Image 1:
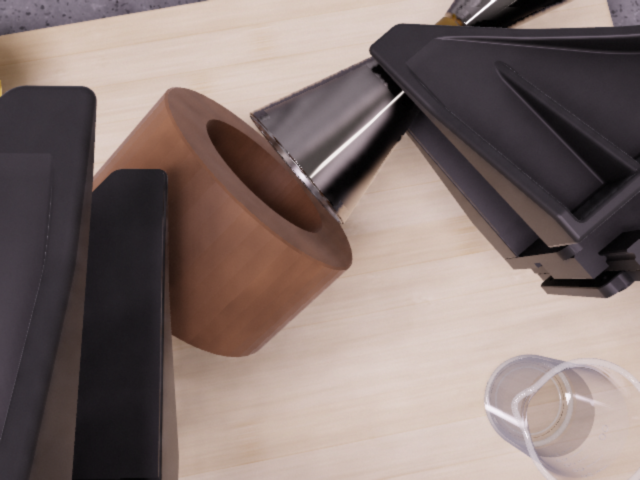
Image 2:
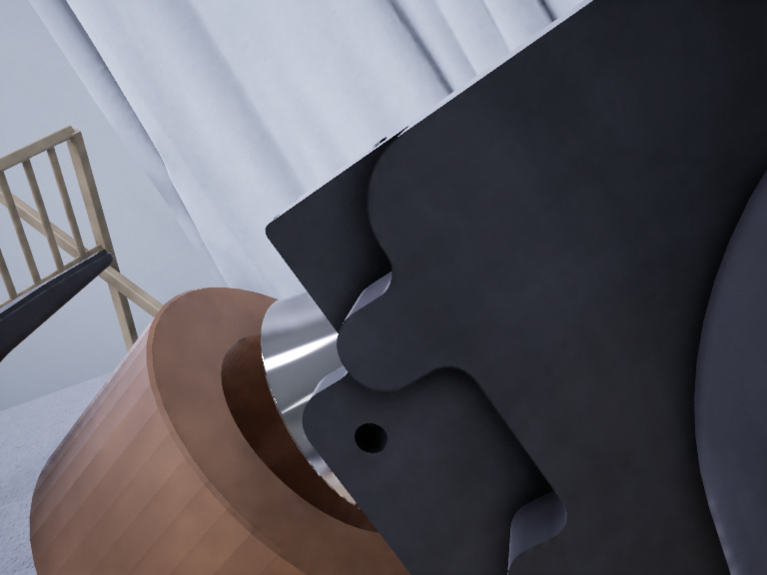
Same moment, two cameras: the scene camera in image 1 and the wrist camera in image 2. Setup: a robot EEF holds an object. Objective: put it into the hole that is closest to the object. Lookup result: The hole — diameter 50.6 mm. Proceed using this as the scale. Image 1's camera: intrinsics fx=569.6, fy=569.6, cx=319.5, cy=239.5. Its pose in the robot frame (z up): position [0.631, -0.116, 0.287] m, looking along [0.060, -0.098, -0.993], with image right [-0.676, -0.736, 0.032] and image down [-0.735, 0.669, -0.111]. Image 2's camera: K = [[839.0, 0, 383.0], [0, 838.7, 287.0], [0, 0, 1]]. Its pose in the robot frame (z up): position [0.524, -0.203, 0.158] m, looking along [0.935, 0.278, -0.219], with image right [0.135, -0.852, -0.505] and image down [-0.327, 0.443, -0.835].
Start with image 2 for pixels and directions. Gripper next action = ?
Tilt the object's back end 15.6° to the left, pivoting on its leading end. Shift the object 6.3 mm further from the camera. Then guide it straight in.
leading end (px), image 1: (295,170)
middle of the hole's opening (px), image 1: (267,175)
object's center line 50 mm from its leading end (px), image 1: (414,68)
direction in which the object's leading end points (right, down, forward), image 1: [-0.76, 0.65, 0.00]
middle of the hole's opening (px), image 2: (330,426)
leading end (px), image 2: (340,403)
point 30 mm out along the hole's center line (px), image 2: (425,320)
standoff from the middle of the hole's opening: 8.6 mm
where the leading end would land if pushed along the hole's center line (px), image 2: (314,433)
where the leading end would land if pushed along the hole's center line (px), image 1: (277,189)
